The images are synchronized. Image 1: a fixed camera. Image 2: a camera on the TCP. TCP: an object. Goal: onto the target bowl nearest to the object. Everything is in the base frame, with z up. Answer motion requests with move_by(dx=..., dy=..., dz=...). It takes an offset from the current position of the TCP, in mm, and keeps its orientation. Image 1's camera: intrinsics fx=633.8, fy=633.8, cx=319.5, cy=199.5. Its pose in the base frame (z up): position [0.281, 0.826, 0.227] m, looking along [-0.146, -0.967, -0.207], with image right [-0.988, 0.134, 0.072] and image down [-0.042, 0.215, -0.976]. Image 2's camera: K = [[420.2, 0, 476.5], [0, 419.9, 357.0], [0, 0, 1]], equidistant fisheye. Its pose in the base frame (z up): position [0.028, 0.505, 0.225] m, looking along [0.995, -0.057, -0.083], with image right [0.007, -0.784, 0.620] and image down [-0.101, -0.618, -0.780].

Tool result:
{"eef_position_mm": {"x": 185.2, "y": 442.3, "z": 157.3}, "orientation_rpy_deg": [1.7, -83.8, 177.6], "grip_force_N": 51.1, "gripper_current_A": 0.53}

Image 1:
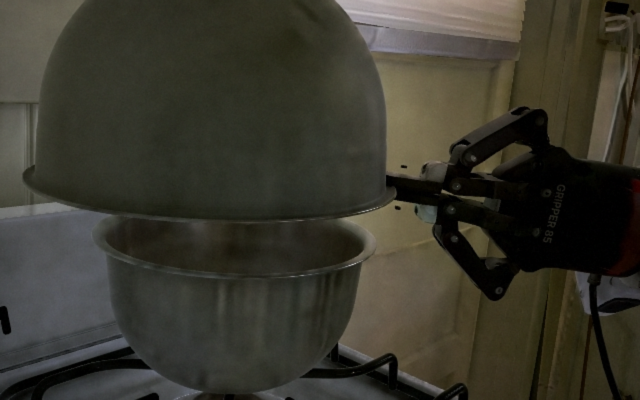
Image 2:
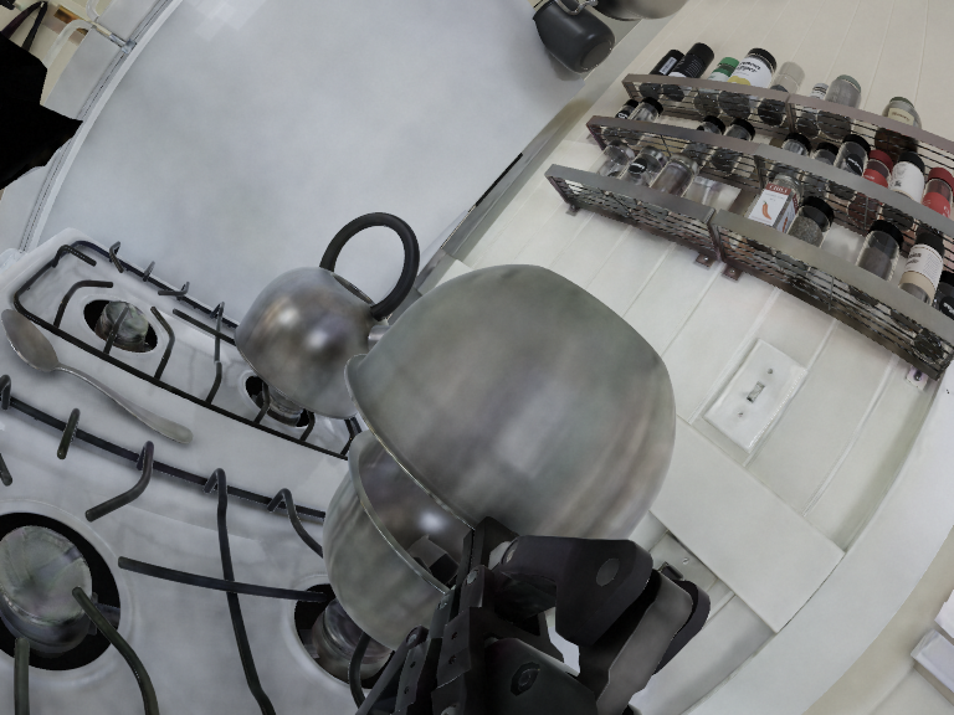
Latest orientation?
[1.7, -83.8, 177.6]

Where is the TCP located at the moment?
{"x": 185.2, "y": 442.3, "z": 157.3}
